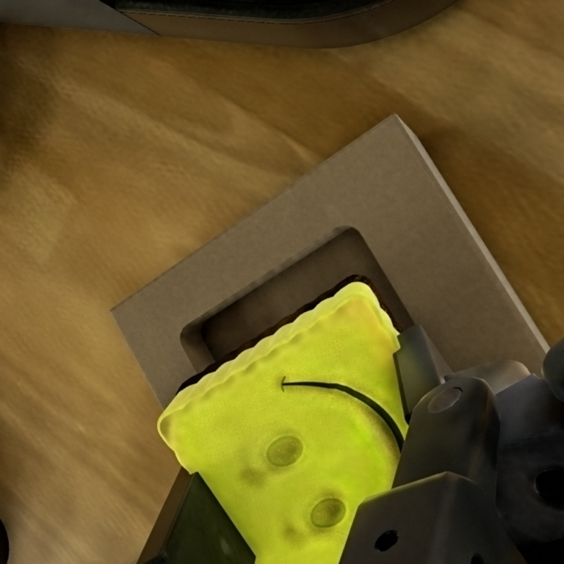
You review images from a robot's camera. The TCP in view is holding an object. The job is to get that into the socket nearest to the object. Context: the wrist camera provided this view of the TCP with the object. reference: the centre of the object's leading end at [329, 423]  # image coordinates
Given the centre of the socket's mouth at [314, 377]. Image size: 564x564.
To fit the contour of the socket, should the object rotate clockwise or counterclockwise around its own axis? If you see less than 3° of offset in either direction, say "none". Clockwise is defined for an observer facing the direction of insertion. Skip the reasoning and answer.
none
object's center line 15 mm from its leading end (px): [326, 451]
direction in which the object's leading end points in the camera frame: [0.11, -0.17, 0.98]
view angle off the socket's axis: 20°

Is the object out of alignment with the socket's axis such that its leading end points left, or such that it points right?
left

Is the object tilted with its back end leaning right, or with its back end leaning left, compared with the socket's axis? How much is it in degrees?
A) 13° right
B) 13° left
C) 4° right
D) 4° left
A
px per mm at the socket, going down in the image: 4.0

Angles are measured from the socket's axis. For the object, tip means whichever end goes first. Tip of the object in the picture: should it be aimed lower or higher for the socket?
lower

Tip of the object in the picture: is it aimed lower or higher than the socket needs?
higher

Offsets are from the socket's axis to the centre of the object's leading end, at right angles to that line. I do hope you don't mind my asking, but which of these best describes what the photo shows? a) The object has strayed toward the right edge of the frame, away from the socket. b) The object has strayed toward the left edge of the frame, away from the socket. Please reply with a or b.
a

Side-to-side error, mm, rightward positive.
7.2 mm
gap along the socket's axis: 12.7 mm
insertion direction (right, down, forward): [0.33, -0.06, 0.94]

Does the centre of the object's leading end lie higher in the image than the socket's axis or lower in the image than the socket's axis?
lower

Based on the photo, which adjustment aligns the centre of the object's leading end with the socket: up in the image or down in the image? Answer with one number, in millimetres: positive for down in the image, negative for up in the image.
-7.5
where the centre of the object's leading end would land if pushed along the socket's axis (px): [343, 409]
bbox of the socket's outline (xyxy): [174, 217, 478, 526]
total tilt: 15°
